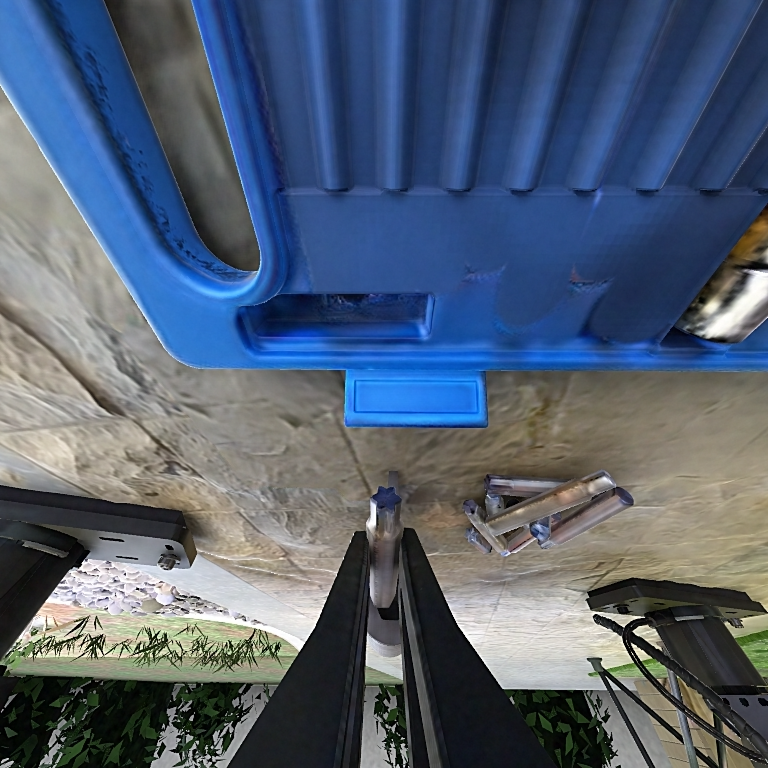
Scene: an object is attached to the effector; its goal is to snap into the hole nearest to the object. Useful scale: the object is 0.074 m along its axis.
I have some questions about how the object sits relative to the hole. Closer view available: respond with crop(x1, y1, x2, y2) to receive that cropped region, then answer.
crop(330, 550, 430, 650)
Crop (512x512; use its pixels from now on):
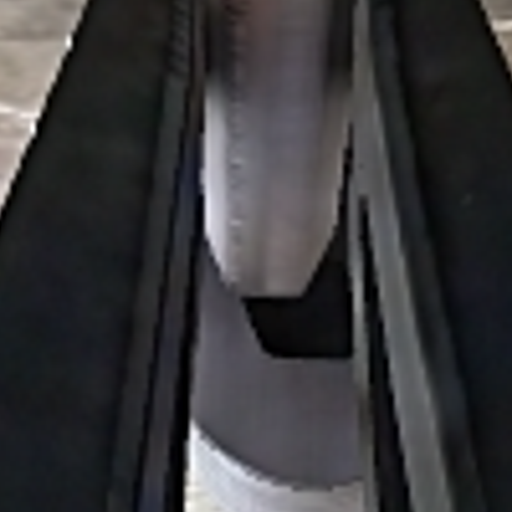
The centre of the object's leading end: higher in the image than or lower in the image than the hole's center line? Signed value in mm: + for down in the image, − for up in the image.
-2.1
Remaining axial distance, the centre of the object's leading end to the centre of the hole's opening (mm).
Can't tell exactly when looking along the axis: probably 0 to 9 mm. A side view would help.
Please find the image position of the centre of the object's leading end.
[268, 226]
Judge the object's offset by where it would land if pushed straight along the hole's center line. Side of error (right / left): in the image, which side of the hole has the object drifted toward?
Left
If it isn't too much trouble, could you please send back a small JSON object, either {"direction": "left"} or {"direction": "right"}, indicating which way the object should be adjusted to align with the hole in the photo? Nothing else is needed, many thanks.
{"direction": "right"}
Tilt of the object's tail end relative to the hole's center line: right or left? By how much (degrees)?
1° right
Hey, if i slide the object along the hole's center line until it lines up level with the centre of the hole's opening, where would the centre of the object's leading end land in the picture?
[268, 230]
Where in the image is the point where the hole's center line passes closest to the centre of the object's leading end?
[310, 257]
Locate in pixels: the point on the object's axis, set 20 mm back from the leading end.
[272, 135]
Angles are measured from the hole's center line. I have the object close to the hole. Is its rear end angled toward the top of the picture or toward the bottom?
Top
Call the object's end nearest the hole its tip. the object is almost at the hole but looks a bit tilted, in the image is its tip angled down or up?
its tip is angled down.
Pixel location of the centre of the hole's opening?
[309, 261]
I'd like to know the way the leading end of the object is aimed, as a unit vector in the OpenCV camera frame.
[-0.02, 0.80, 0.60]
